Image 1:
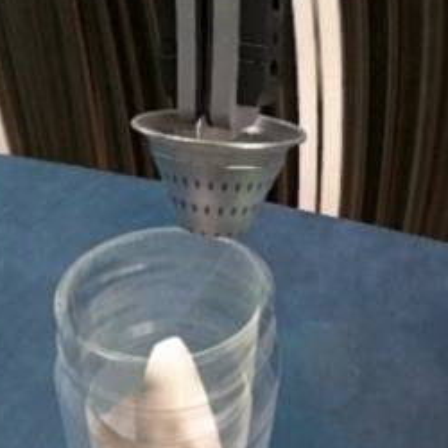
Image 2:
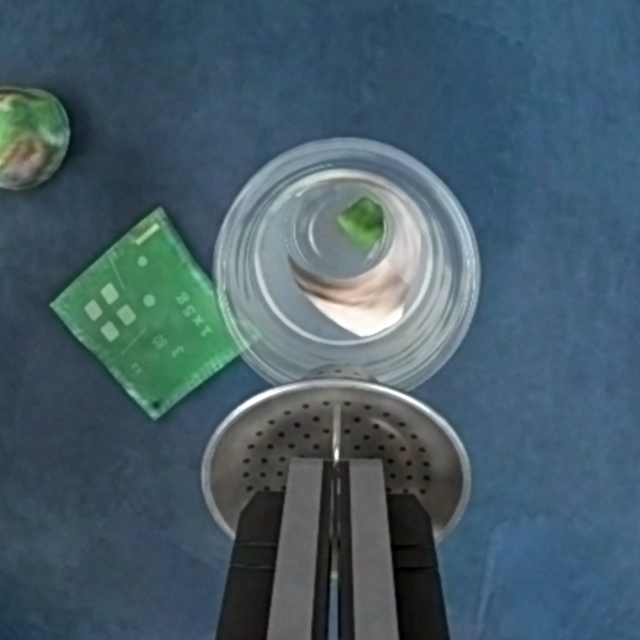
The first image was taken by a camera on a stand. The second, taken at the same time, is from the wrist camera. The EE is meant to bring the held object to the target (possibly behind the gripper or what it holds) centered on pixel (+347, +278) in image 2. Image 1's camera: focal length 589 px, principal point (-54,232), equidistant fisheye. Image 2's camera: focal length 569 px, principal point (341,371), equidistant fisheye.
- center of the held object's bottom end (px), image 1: (212,224)
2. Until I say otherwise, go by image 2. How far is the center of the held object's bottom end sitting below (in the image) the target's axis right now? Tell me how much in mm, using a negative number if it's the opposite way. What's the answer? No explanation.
26
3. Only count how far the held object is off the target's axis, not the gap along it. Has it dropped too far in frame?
Yes
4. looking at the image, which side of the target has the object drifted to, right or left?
left
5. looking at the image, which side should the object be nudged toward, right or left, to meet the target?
right
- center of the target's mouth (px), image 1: (163,285)
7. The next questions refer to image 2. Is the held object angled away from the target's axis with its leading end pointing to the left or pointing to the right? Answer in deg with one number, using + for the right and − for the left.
1
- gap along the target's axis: 3 mm
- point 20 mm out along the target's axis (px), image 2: (349,294)
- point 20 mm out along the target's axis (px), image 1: (157,215)
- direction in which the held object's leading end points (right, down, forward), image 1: [0.07, 0.93, 0.36]
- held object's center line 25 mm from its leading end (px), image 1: (219,132)
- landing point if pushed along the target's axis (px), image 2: (338,399)
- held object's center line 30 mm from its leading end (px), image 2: (335,507)
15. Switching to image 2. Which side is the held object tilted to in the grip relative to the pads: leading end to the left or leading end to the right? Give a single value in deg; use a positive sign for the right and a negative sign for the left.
1
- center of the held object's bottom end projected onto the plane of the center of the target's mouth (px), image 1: (212,233)
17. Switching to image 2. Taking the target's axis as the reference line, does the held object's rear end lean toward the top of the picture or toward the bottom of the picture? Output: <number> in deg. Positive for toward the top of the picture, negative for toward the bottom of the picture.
-14
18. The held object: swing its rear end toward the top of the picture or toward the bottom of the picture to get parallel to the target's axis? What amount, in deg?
up, 14°
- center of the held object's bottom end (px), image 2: (338,404)
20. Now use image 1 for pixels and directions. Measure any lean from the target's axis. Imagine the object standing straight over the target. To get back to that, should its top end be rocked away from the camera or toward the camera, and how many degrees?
Toward the camera, 12 degrees.
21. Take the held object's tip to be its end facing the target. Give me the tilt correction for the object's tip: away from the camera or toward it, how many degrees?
Away from the camera, 12°
